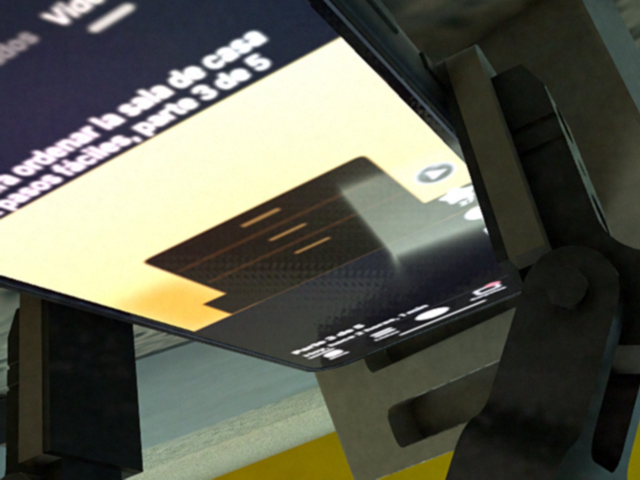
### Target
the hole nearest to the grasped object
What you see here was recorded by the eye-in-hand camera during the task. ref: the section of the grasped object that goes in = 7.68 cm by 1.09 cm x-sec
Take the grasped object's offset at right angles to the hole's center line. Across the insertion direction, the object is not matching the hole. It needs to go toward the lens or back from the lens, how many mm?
Toward the lens, 2.2 mm.
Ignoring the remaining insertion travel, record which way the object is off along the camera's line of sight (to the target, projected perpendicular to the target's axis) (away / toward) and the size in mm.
Away, 2.2 mm
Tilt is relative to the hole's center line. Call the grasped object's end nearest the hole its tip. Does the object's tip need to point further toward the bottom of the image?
No
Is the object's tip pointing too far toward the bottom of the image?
Yes
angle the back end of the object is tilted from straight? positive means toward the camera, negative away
+13°
